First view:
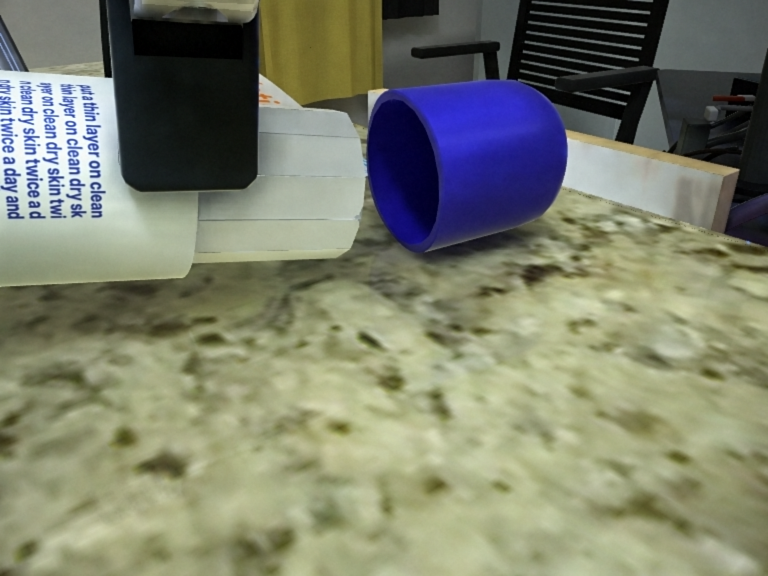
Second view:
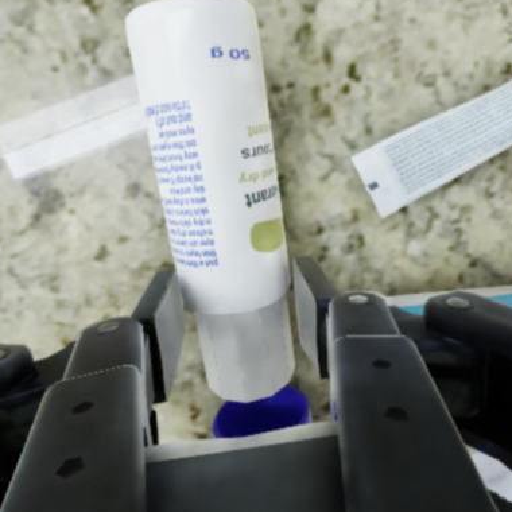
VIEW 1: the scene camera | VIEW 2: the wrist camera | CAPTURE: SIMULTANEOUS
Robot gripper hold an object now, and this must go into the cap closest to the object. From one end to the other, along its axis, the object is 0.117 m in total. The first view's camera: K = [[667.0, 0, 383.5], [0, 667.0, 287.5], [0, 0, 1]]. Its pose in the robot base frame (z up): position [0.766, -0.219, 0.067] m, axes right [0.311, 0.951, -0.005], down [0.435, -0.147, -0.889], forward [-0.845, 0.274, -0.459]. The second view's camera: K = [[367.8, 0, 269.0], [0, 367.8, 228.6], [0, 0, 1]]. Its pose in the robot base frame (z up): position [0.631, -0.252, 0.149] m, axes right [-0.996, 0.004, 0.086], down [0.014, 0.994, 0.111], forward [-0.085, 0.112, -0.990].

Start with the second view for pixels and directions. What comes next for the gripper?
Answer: Swing the object's back end 10° further from the camera, pivoting on its leading end. Shift the object 0.8 mm to the right and 0.5 mm further from the camera. Then slide it straight in.
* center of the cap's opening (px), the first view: (400, 173)
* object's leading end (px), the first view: (334, 184)
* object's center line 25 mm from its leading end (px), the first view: (221, 183)
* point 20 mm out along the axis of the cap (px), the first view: (322, 187)
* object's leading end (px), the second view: (251, 369)
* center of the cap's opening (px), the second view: (261, 412)
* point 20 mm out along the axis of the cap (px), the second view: (251, 362)
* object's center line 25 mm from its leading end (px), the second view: (241, 309)
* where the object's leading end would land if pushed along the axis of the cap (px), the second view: (259, 413)
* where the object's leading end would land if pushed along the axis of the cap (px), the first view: (402, 172)
